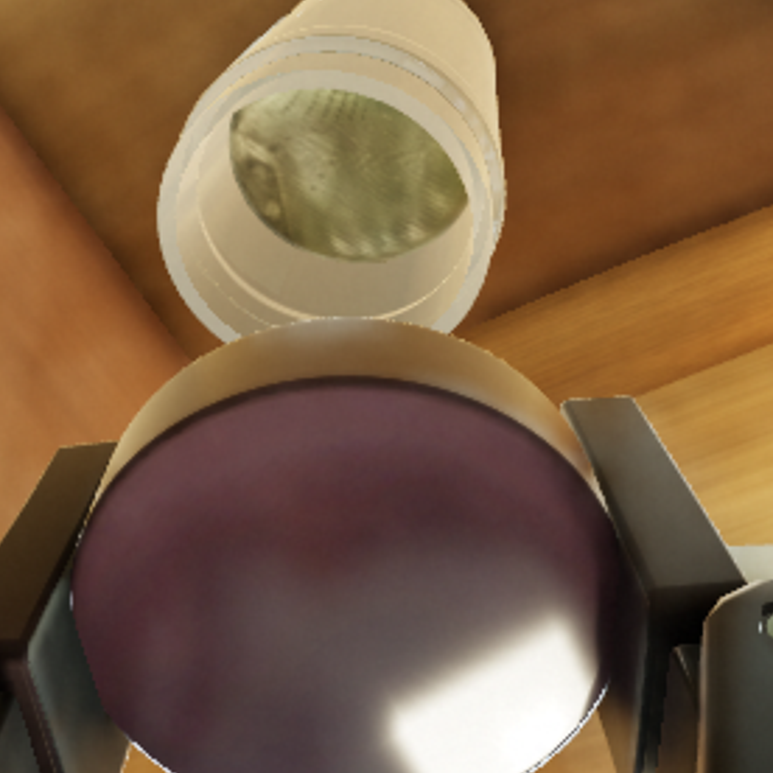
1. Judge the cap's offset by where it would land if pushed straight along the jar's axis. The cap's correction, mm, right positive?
-10 mm

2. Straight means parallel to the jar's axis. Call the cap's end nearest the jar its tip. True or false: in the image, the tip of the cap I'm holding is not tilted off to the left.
False

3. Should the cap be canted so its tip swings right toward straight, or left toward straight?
Right

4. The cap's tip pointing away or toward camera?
away

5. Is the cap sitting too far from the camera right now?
Yes
